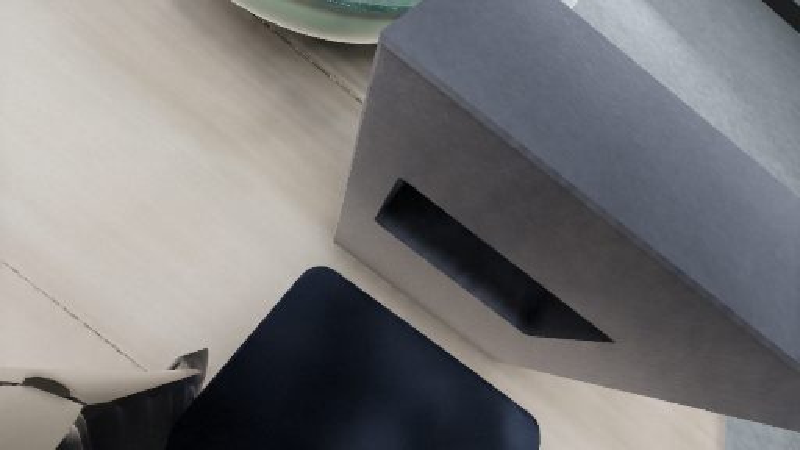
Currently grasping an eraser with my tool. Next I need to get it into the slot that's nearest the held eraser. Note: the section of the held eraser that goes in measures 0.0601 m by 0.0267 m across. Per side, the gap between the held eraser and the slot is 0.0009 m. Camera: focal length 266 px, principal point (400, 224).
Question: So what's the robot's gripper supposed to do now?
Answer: Swing the eraser's rear end 2° to the right and 8° nearer to the camera, pivoting on its leading end. Roll it 4° anticlockwise, as seen from its rear end. Move the eraser 5.7 mm to the right and 0.8 mm further from the camera. Then guide it straight in.
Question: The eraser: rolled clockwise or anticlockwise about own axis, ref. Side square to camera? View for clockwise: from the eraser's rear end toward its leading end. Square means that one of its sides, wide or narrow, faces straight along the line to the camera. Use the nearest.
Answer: Clockwise
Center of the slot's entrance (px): (475, 271)
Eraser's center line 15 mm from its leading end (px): (381, 391)
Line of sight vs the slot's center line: 65°
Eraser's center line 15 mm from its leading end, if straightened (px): (382, 394)
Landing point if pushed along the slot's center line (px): (457, 260)
